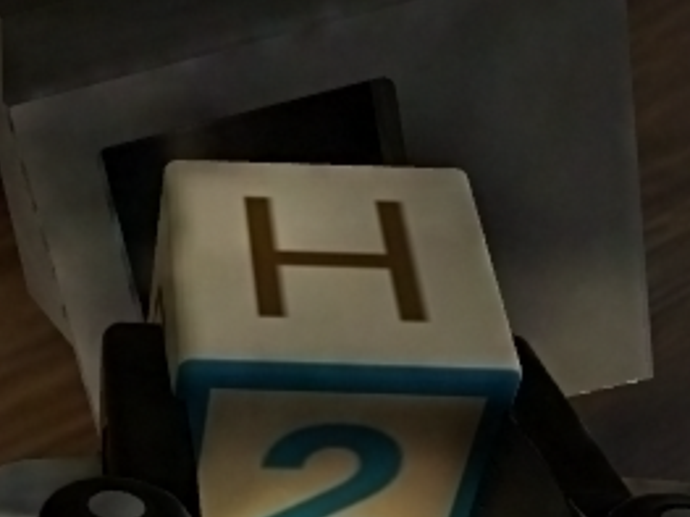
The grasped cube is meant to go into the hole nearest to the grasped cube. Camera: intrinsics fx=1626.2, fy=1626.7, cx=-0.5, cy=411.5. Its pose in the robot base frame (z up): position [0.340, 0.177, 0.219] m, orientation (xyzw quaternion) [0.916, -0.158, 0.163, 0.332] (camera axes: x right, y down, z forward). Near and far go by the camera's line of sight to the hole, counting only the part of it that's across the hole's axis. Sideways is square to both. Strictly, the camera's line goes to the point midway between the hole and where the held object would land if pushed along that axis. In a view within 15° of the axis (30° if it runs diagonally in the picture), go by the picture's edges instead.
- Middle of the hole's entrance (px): (269, 245)
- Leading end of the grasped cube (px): (294, 274)
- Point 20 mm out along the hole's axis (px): (298, 332)
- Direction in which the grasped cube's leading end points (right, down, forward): [0.03, -0.71, 0.70]
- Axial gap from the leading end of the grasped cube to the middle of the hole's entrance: 8 mm
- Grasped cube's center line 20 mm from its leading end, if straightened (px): (327, 368)
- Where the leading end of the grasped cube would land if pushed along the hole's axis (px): (282, 241)
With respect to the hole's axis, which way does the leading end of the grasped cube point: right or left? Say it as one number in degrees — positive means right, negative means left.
7
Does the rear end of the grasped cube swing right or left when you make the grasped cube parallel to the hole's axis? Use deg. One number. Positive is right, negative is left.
7
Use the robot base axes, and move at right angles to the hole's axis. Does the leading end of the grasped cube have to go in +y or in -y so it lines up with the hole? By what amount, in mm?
0 mm
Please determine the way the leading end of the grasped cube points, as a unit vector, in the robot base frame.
[0.45, 0.05, -0.89]
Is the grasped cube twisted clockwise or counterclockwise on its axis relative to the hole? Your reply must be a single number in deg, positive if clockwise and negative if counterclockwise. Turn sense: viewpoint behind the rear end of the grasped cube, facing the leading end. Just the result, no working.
16
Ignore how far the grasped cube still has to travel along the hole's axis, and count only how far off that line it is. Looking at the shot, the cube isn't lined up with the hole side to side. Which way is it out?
Right
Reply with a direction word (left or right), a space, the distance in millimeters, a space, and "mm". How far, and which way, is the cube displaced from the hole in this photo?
right 2 mm
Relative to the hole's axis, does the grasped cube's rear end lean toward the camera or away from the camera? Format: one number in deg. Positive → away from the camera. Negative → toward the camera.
12
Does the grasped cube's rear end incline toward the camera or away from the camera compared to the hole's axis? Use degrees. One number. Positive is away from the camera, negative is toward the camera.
12
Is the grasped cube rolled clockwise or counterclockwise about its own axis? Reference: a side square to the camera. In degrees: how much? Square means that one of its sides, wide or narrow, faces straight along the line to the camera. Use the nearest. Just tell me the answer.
14° clockwise
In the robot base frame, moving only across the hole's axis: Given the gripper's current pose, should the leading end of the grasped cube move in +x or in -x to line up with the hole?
-x
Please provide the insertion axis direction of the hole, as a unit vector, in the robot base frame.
[0.37, -0.18, -0.91]
